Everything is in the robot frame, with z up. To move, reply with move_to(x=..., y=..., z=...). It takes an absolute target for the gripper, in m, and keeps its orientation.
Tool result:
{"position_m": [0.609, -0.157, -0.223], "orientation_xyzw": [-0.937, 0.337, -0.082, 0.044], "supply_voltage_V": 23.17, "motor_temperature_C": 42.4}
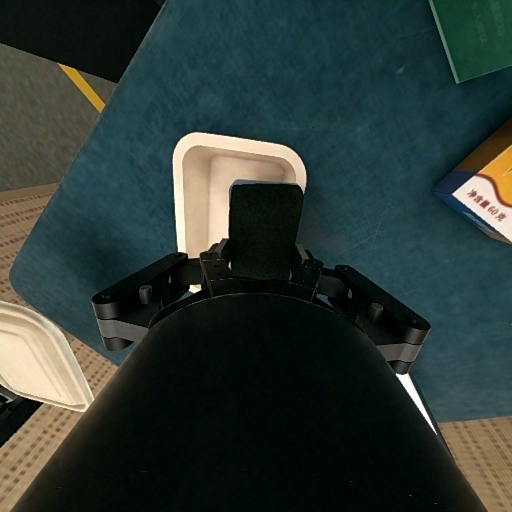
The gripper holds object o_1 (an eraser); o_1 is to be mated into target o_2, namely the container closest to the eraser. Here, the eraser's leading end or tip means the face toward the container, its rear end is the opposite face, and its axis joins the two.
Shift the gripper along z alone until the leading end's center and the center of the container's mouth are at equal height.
move_to(x=0.609, y=-0.157, z=-0.234)
